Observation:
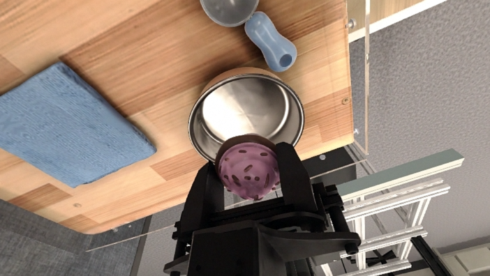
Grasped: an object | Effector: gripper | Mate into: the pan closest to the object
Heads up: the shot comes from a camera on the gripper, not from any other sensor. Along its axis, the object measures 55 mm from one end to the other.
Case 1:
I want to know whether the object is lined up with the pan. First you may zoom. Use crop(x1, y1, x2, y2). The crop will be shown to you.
crop(110, 56, 330, 276)
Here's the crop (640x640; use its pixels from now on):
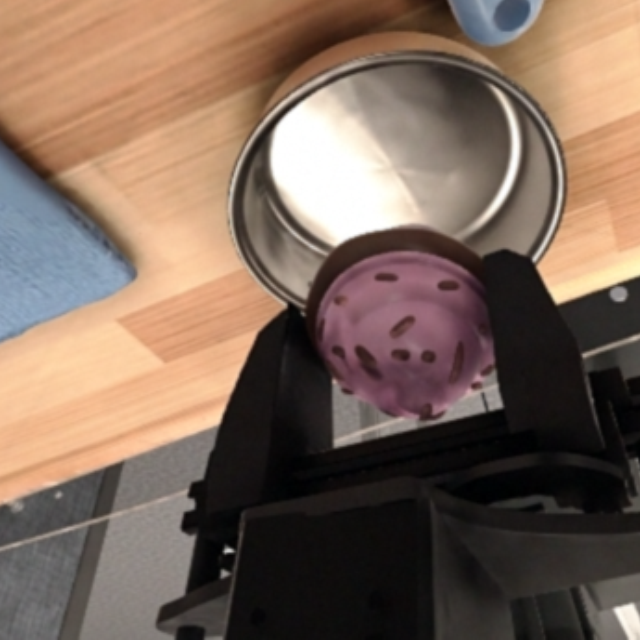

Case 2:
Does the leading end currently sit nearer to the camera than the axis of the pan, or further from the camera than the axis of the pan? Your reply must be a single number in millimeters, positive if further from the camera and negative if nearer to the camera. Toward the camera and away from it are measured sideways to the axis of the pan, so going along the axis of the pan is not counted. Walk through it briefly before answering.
Leading end at [413, 268], pan at [404, 216]
Gap along the axis ≈ 10.0 mm
Pushed straight in, it lands at [409, 246]
Its miss has a component of 30.3 px further from the camera
Scale that way ≈ 2.57 px/mm
Offset = 30.3 / 2.57 = 11.8 mm
So: 11.8

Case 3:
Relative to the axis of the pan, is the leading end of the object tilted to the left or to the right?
right

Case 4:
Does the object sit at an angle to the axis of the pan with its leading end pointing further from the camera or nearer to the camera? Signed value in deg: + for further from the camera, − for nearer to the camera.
15
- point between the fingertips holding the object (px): [403, 306]
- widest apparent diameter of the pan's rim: 314 px
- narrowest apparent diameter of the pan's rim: 254 px
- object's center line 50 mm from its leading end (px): [401, 385]
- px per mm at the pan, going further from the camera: 2.7
